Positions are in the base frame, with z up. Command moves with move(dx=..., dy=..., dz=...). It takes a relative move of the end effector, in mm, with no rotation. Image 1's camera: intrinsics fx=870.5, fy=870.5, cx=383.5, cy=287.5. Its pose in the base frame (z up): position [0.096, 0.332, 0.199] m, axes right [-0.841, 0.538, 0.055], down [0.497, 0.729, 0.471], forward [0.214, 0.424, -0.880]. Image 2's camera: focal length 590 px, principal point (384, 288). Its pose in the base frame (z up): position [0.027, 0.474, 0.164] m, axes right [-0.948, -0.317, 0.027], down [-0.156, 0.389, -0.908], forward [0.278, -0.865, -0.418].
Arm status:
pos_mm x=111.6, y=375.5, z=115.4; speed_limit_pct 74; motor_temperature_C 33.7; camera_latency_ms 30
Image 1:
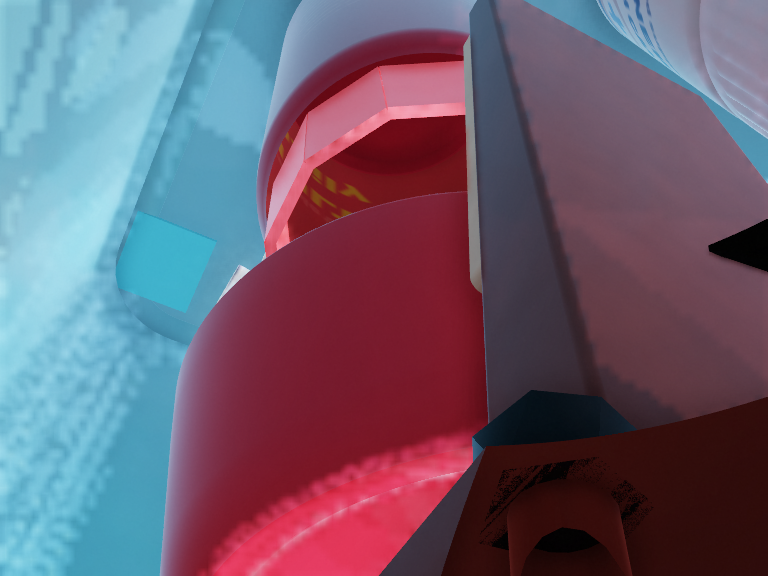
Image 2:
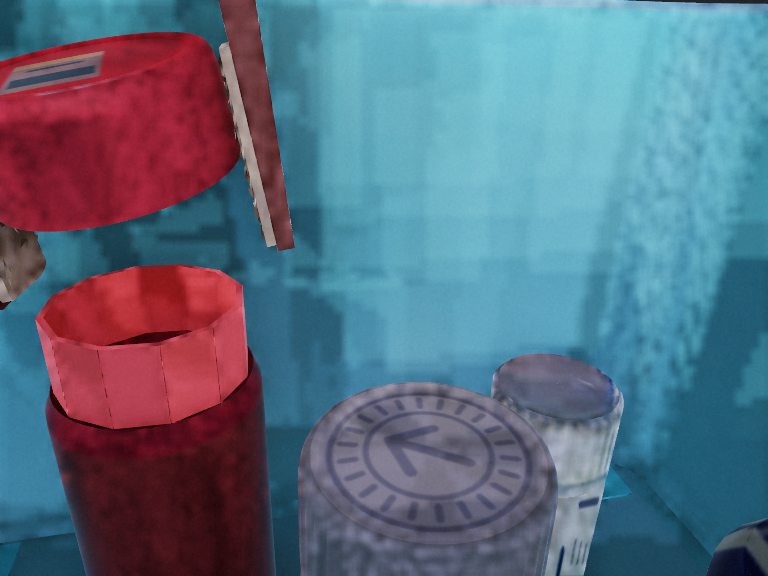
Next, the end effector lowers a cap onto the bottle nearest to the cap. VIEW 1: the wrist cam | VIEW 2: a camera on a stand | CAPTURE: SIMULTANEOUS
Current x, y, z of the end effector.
x=111.6, y=375.5, z=115.4

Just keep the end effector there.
move(dx=0.0, dy=0.0, dz=0.0)

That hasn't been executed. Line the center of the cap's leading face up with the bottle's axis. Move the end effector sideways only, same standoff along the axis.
move(dx=-2.2, dy=1.7, dz=0.0)
